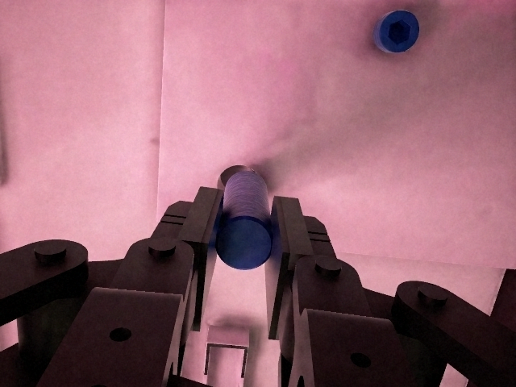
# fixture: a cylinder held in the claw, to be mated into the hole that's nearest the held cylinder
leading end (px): (246, 190)
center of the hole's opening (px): (239, 186)
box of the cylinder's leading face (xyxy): [225, 170, 267, 210]
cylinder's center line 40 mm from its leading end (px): (244, 231)
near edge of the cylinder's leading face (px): (247, 170)
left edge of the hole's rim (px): (217, 184)
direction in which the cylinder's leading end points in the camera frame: [-0.02, -0.29, 0.96]
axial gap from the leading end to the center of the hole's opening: 3.7 mm
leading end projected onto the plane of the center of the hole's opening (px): (246, 187)

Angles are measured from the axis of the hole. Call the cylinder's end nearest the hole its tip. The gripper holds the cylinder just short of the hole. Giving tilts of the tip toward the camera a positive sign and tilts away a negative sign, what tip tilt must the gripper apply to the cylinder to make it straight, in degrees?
+2.1°

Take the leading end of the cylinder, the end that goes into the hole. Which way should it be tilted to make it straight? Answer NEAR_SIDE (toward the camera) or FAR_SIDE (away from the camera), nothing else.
NEAR_SIDE

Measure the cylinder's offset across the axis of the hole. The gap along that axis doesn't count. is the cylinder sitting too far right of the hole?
yes
